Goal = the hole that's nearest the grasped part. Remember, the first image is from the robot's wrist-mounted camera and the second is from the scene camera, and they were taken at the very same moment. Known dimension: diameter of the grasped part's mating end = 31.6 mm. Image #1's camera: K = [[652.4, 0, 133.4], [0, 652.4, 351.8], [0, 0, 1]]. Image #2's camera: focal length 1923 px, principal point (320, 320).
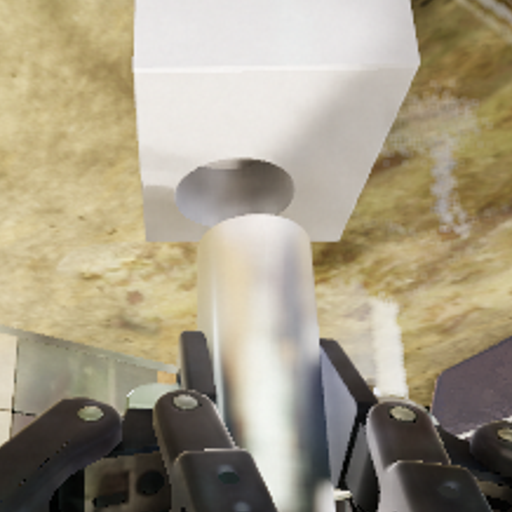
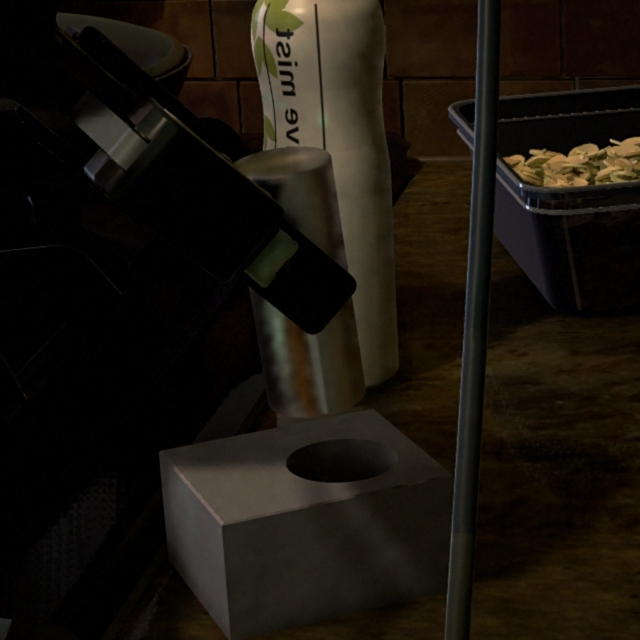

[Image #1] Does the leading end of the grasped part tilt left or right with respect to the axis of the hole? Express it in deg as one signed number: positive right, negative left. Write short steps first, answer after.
Leading end at (252, 248)
50 mm back along its center line: (259, 416)
If it were straight, that would be at (260, 421)
The difference has a component of 0.5 px left
At about 4.08 px/mm, that's 0.5 / 4.08 = 0.1 mm
Its rear end leans asin(0.1 / 50) = 0° that way
So: 0

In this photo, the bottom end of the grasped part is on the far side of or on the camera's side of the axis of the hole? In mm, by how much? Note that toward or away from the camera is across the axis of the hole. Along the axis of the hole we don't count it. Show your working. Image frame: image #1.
Image #1: leading end at (252, 248), hole at (233, 196)
Image #2: leading end at (317, 397), hole at (341, 460)
Let g be the gap along the axis, d the offset away from image #1's camera, and s the offset to the right in image #1
s ≈ 4.9 mm
In image #1 it looks 14.5 mm out along the axis: 0.82 g + 0.57 d - 0.01 s = 14.5
In image #2 it looks -6.7 mm across the axis (right is positive): 0.89 d - 0.46 s = -6.7
Solving: g = 21.2 mm, d = -5.0 mm
So: camera's side, 5.0 mm

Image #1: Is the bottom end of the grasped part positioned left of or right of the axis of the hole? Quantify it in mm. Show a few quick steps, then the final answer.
Leading end at (252, 248), hole at (233, 196)
Gap along the axis ≈ 21.1 mm
Pushed straight in, it lands at (250, 184)
Its miss has a component of 16.7 px right
Scale that way ≈ 3.43 px/mm
Offset = 16.7 / 3.43 = 4.9 mm
So: right, 4.9 mm

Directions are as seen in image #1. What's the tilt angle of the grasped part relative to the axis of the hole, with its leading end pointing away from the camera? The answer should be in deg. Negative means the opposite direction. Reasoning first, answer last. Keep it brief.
If it were straight, the grasped part would be seen about 60° from end-on
It's seen about 55° from end-on
Its rear end leans 60 - 55 = 5° towards the camera, so its leading end points away from the camera
So: +5
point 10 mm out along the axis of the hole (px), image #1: (234, 224)
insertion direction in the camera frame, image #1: [0.03, -0.93, 0.36]
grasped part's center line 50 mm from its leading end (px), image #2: (296, 250)
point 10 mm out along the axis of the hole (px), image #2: (340, 431)
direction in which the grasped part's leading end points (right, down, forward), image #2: [0.13, 0.92, 0.36]
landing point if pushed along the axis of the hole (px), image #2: (321, 458)

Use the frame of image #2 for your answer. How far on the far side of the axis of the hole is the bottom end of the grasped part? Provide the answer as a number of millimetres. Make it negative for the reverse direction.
+2.1

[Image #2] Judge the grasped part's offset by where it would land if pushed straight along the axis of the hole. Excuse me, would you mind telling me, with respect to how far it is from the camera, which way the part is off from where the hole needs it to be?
Too far from the camera

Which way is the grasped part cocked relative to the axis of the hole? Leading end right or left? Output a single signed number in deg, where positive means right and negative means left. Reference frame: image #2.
+4

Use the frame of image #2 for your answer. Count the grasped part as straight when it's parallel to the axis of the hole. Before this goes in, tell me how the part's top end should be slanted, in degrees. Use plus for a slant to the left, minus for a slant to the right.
-4°
